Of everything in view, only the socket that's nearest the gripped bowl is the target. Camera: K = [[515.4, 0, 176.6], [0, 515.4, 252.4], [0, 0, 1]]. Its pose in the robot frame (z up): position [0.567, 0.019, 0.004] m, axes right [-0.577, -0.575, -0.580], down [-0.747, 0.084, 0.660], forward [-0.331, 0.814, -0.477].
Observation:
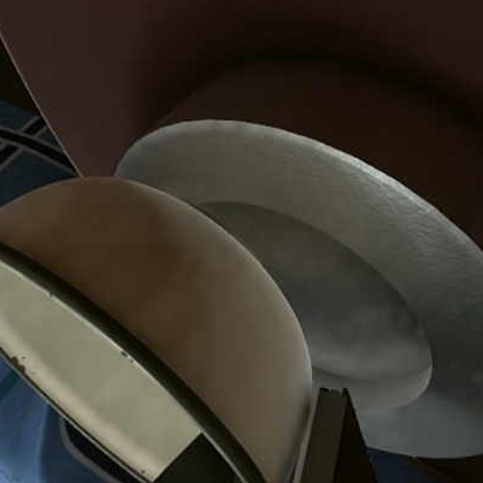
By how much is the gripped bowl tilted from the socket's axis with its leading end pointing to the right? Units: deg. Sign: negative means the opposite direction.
1
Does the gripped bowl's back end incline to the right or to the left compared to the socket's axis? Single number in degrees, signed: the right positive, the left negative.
-1
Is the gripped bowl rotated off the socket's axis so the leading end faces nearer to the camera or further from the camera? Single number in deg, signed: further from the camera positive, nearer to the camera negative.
0
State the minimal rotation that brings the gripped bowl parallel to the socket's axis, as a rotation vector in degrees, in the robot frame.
[1, -1, 0]
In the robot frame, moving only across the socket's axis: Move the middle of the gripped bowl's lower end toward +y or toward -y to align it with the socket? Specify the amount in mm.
-y, 16.6 mm
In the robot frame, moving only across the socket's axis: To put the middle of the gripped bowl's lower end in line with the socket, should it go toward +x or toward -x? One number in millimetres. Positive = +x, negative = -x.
-21.2
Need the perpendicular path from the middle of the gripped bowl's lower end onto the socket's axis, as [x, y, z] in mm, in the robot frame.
[-21.2, -16.6, 0.0]
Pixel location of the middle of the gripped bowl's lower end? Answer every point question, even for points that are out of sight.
(201, 267)
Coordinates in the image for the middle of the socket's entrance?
(280, 314)
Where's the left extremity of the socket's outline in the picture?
(167, 230)
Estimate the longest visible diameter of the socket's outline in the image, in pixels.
302 px
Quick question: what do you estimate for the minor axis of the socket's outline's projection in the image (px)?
151 px
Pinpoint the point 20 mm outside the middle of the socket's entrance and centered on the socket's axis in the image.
(244, 368)
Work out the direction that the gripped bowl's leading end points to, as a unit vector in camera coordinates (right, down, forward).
[0.59, -0.65, 0.47]
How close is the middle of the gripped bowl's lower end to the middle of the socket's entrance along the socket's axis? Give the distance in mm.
1.3 mm
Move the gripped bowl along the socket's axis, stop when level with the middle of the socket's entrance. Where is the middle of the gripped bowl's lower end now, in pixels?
(203, 264)
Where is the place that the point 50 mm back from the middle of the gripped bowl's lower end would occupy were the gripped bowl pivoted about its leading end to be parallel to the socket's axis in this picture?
(91, 399)
